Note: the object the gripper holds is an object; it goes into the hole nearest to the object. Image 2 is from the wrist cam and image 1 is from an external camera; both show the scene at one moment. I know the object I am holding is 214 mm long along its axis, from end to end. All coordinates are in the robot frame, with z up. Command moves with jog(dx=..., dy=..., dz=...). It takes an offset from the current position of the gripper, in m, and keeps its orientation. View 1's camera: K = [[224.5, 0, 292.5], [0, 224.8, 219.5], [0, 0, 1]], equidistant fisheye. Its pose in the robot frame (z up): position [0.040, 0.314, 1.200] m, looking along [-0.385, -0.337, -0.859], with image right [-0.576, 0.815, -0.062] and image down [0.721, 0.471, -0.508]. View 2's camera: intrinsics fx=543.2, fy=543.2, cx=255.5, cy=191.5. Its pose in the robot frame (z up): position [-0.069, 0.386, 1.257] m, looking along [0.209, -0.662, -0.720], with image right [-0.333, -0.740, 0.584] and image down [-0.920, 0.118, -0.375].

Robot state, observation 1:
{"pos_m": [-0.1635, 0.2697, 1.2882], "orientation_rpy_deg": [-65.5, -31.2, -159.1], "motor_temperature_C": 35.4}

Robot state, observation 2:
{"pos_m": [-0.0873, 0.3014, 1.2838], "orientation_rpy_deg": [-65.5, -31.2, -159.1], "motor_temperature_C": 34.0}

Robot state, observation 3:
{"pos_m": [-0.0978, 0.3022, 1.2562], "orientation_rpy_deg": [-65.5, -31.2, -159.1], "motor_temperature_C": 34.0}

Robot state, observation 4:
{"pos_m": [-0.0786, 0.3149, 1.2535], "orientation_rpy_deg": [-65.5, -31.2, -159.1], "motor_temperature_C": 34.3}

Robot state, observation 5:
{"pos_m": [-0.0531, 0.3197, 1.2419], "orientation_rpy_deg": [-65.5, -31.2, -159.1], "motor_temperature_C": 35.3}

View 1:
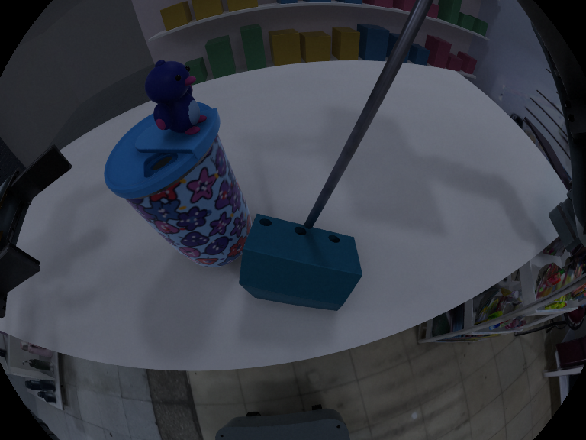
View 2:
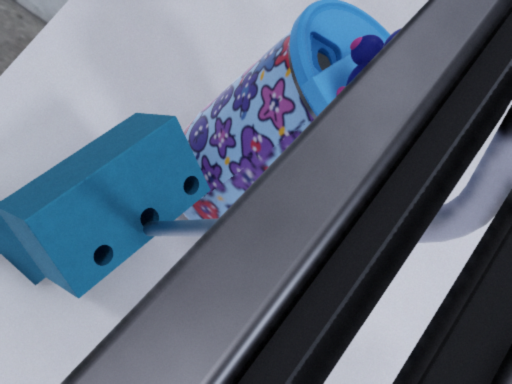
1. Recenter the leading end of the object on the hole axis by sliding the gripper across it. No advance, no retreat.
jog(dx=0.0025, dy=-0.0032, dz=0.0015)
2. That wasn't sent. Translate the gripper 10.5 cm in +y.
jog(dx=0.0000, dy=0.1050, dz=0.0000)
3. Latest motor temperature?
35.3 C
